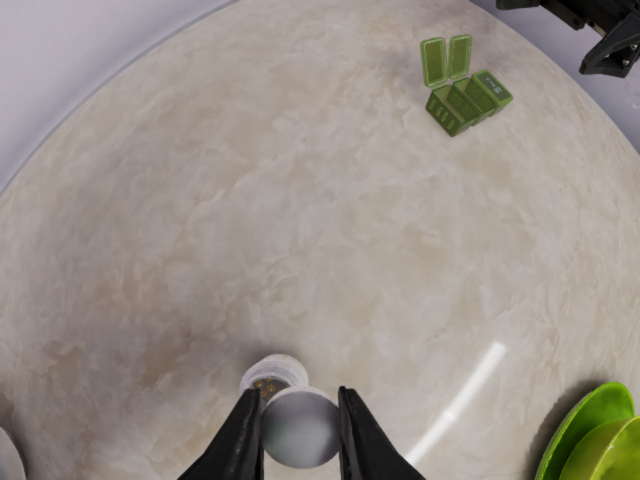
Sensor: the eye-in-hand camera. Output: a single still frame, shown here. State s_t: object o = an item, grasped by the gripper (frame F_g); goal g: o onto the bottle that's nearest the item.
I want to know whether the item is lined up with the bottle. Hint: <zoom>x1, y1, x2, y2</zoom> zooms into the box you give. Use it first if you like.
<zoom>190, 270, 400, 480</zoom>
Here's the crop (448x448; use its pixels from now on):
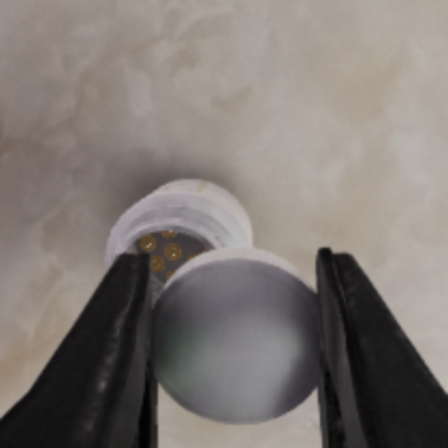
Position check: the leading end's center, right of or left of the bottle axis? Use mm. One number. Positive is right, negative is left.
14
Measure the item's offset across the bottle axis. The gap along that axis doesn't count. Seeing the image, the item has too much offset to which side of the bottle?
The right
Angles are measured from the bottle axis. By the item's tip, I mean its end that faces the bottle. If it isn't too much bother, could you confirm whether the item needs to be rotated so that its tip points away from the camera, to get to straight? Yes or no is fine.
No
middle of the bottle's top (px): [169, 281]
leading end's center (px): [238, 325]
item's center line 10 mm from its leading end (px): [238, 341]
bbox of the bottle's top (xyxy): [109, 225, 228, 335]
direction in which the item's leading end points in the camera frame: [-0.06, 0.34, 0.94]
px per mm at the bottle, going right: 5.0
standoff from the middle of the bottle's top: 21 mm
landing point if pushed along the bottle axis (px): [240, 295]
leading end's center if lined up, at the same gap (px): [154, 309]
